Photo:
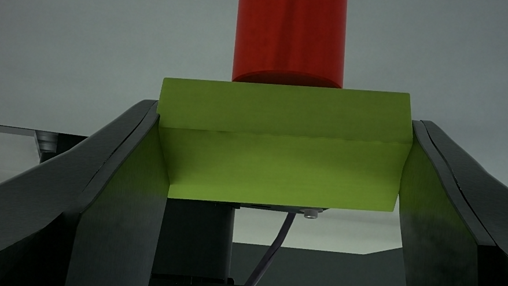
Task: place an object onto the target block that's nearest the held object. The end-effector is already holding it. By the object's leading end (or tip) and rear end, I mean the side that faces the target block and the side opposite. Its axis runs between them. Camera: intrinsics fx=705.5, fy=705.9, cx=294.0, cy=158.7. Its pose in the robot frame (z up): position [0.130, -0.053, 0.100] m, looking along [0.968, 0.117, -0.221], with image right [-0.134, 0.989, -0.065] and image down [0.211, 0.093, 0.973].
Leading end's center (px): (285, 123)
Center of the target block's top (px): (286, 91)
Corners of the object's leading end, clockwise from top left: (163, 76), (410, 92), (391, 165), (175, 151)
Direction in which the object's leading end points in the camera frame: [0.05, -0.81, 0.59]
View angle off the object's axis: 51°
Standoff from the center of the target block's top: 7.3 mm
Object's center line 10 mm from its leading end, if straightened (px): (282, 168)
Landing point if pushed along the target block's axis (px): (287, 91)
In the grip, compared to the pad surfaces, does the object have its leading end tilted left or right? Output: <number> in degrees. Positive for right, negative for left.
0
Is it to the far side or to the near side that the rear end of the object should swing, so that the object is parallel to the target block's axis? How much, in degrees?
Far side, 23°
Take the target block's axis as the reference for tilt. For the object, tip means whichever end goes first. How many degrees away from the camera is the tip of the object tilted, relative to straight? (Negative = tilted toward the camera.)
23°
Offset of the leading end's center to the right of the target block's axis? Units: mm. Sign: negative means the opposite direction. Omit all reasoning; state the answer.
0.2
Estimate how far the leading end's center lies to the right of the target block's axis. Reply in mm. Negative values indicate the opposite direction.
0.2
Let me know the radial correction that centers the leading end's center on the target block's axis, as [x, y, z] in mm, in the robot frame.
[-0.2, -0.2, 0.0]
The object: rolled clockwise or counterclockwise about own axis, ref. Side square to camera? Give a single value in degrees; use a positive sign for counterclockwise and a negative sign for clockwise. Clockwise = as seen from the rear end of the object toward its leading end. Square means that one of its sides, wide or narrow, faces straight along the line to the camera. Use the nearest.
1
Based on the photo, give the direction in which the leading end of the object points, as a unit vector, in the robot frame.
[0.39, 0.04, -0.92]
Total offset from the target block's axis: 0.3 mm
